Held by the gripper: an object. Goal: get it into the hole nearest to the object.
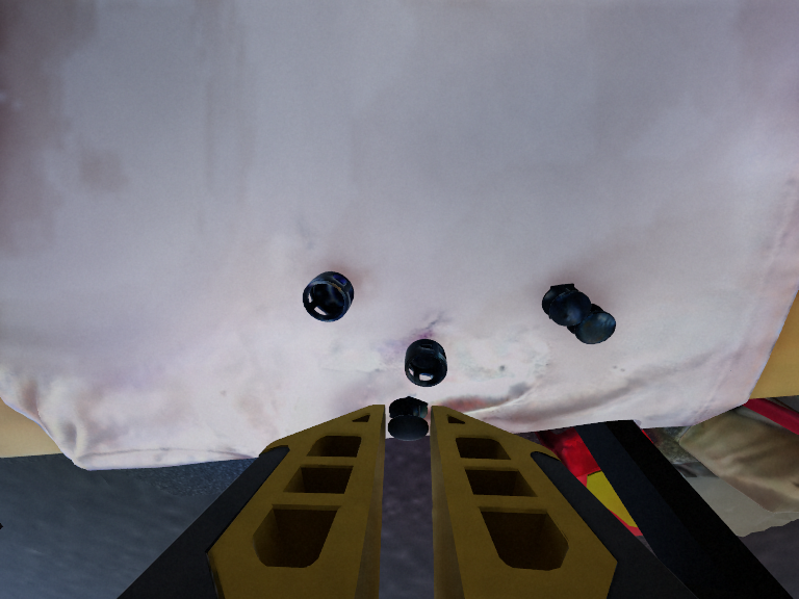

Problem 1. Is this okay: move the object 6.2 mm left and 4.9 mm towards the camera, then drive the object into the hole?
No. That move goes the wrong way. Swing the object's rear end 12° towards the camera, pivoting on its leading end. Move the object 6.2 mm right and 4.9 mm towards the camera. Then guide it straight in.
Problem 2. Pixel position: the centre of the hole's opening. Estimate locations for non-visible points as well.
(425, 370)
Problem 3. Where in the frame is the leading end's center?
(408, 408)
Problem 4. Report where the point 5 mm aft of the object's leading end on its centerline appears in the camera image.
(408, 422)
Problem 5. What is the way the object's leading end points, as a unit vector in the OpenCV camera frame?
[0.03, -0.58, 0.81]
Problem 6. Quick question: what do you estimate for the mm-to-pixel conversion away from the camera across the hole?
2.2
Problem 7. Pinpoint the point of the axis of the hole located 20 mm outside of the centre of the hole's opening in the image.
(427, 412)
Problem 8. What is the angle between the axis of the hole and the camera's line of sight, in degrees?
38
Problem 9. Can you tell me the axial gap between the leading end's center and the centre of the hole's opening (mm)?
14.0
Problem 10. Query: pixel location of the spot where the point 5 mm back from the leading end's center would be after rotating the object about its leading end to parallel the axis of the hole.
(407, 420)
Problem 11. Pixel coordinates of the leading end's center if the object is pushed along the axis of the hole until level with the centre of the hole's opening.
(409, 380)
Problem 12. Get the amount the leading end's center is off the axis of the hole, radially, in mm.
7.9
